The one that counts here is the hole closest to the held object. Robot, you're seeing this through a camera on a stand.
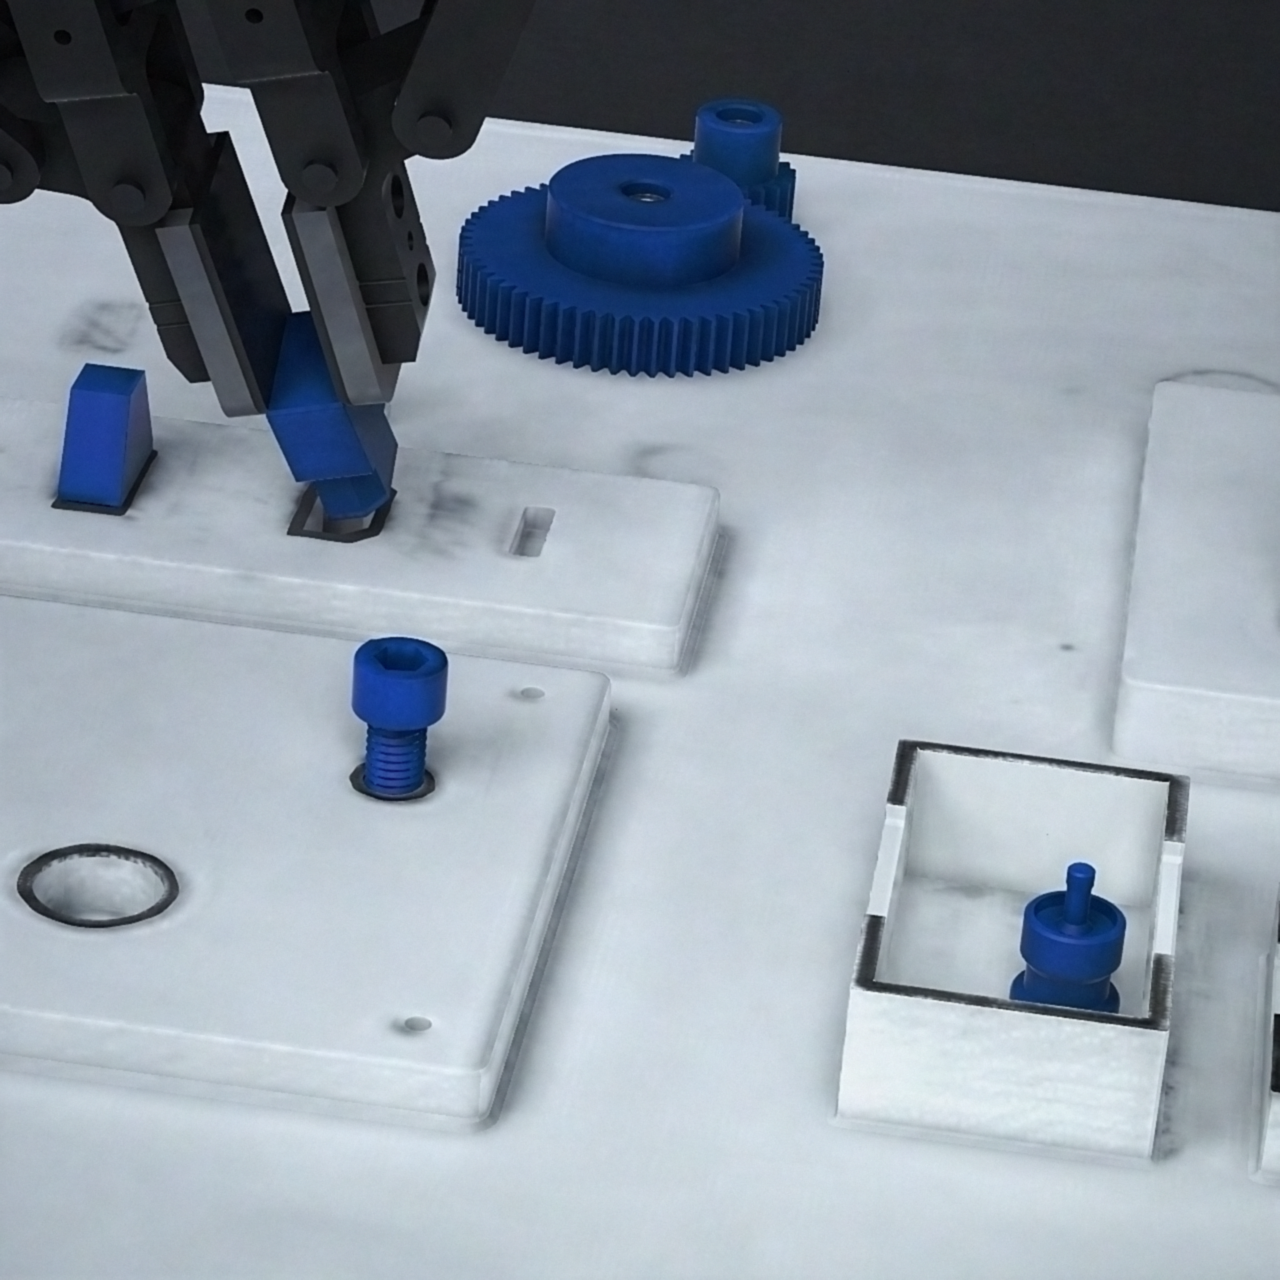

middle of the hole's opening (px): (344, 507)
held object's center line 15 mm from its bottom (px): (335, 406)
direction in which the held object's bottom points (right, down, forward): [0.26, 0.65, 0.72]
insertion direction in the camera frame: [-0.07, 0.88, 0.46]
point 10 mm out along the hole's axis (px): (347, 447)
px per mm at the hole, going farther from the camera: 2.9
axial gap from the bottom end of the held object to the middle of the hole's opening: 7 mm
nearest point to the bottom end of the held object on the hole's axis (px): (346, 464)
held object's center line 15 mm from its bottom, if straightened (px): (370, 384)
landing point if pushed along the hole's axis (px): (363, 518)

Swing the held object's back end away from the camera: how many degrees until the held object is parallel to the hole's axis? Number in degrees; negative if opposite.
20

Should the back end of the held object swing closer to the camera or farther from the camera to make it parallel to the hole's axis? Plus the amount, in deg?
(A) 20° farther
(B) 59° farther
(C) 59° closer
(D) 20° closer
A

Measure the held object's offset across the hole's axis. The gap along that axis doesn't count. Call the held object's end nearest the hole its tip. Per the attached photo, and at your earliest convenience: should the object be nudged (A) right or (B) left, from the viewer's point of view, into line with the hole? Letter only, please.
B

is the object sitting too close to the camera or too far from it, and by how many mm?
too close to the camera, 3 mm

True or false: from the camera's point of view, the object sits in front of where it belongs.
True

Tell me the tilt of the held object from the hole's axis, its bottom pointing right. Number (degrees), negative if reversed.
19

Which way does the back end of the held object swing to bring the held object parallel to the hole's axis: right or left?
right
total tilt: 28°
